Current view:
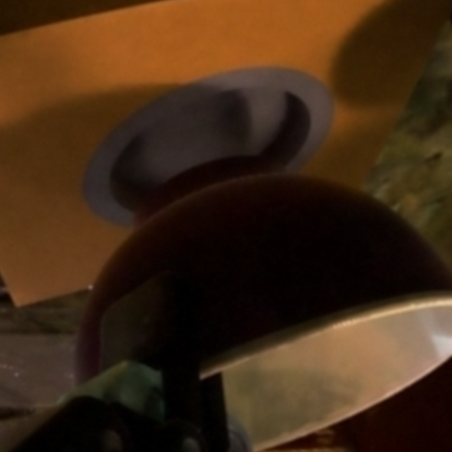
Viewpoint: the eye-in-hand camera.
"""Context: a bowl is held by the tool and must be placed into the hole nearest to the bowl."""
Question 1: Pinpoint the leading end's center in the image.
[213, 208]
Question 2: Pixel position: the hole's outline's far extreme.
[229, 201]
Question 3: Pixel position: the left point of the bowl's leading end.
[135, 239]
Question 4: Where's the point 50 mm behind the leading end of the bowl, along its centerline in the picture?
[268, 357]
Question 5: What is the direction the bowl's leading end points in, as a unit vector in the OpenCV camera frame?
[-0.26, -0.79, 0.55]
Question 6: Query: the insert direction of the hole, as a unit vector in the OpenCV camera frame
[-0.30, -0.82, 0.49]
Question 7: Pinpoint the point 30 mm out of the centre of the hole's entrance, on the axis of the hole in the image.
[246, 237]
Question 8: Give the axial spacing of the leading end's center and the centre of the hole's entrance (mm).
18.7 mm
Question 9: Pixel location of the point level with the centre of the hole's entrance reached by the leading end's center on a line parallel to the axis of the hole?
[193, 159]
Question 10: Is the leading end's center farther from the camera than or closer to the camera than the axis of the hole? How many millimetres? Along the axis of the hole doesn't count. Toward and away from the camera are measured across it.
Closer, 4.2 mm
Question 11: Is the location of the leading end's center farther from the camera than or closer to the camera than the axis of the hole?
Closer
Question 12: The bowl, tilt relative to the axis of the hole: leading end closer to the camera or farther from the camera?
Farther
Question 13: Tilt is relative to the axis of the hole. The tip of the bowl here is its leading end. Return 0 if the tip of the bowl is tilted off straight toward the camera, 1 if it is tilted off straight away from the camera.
1
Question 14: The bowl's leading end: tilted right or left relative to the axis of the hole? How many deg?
Right, 1 degree
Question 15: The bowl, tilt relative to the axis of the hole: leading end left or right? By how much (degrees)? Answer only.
Right, 1 degree
